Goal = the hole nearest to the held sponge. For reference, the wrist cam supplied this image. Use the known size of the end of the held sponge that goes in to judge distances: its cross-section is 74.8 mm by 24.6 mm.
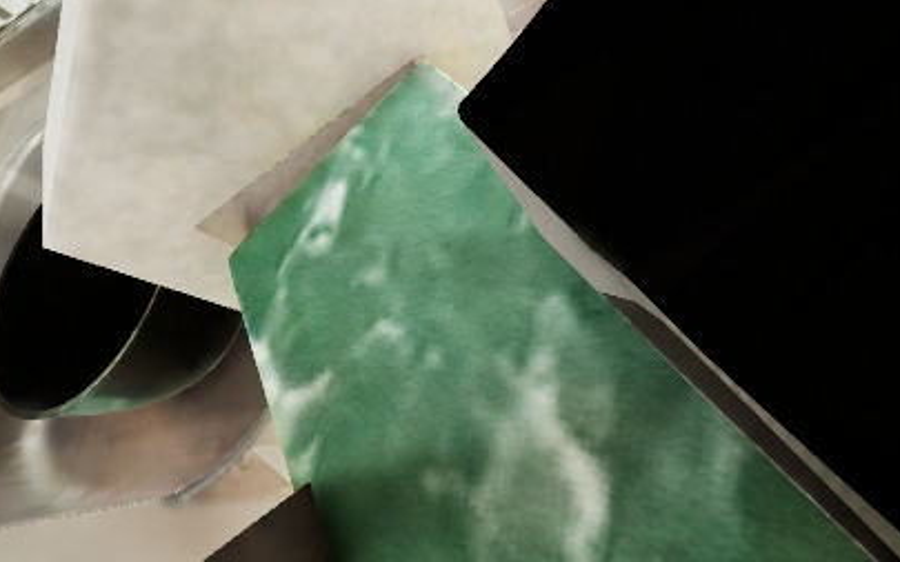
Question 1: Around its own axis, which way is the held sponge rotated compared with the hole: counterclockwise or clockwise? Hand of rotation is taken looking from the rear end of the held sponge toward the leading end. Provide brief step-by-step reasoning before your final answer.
Across its leading end, its midline runs from (259, 268) to (443, 84)
Matched to the hole, that would run from (249, 263) to (449, 93)
So it's rolled about 6° counterclockwise
Answer: counterclockwise

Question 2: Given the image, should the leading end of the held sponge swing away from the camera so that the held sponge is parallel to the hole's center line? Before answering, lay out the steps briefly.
If it were straight, the held sponge would be seen about 49° from end-on
It's seen about 42° from end-on
Its rear end leans 49 - 42 = 7° toward the camera, so its leading end points away from the camera
Answer: no

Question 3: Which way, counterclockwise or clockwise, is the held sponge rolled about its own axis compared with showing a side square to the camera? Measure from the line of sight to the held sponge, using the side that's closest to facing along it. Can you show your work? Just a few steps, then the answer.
Across its leading end, its midline runs from (259, 268) to (443, 84)
Square to the camera, that would run from (232, 252) to (457, 110)
So it's rolled about 17° counterclockwise
Answer: counterclockwise

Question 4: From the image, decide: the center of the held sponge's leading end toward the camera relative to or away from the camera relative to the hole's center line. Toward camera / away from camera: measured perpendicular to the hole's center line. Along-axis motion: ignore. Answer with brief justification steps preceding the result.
Leading end at (348, 179), hole at (330, 165)
Gap along the axis ≈ 6.0 mm
Pushed straight in, it lands at (340, 165)
Its miss has a component of 4.0 px away from the camera
Scale that way ≈ 2.45 px/mm
Offset = 4.0 / 2.45 = 1.6 mm
Answer: away

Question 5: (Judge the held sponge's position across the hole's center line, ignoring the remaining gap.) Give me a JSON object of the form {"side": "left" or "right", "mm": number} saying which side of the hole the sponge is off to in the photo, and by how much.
{"side": "right", "mm": 2.4}

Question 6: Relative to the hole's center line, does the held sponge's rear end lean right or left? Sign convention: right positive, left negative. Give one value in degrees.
3

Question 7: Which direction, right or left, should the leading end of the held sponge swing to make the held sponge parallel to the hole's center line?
right

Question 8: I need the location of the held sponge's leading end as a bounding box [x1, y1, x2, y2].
[224, 55, 464, 281]

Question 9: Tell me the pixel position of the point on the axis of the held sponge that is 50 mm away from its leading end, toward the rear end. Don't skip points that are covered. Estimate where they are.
(435, 314)

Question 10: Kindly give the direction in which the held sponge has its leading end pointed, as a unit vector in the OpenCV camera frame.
[-0.46, -0.60, 0.66]
